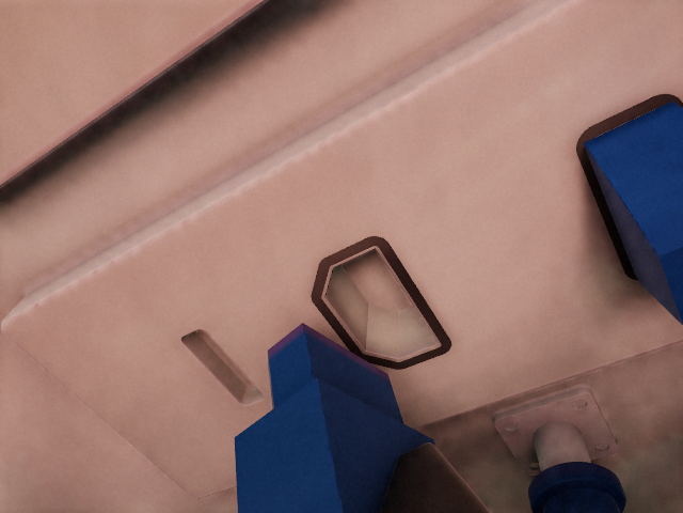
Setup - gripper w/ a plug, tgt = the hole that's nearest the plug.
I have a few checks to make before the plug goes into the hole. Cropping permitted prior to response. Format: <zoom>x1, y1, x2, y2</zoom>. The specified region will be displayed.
<zoom>160, 143, 530, 513</zoom>
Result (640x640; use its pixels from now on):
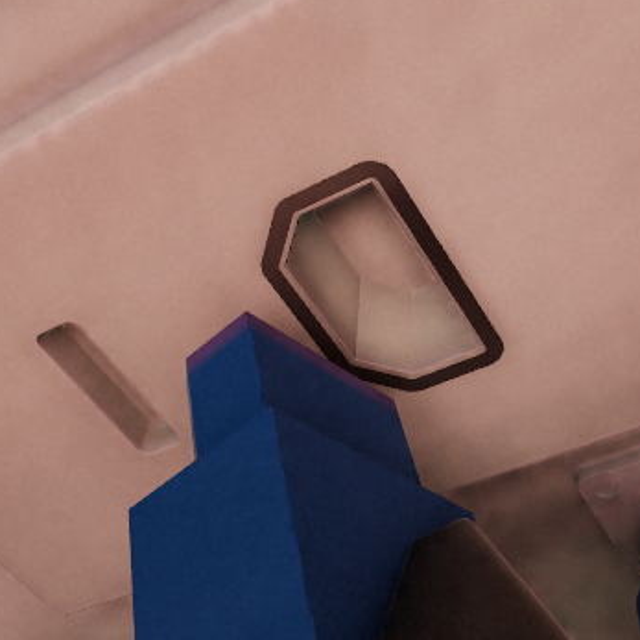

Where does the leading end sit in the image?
(285, 388)

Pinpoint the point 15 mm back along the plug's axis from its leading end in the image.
(327, 580)

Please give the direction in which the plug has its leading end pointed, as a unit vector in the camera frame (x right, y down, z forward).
[-0.19, -0.63, 0.75]

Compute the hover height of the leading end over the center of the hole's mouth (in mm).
10 mm

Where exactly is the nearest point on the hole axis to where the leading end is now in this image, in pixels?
(369, 381)

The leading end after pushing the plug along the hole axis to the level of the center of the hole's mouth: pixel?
(299, 300)

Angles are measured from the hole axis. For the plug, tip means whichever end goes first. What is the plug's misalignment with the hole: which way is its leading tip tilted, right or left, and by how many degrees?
Left, 16.3 degrees

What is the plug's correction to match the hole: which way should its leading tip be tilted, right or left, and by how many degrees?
Right, 16.3 degrees

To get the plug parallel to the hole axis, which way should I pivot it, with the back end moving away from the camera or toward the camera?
toward

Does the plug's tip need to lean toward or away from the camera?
It needs to lean away from the camera.

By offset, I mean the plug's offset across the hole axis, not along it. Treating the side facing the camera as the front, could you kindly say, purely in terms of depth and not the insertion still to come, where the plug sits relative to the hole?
Behind it
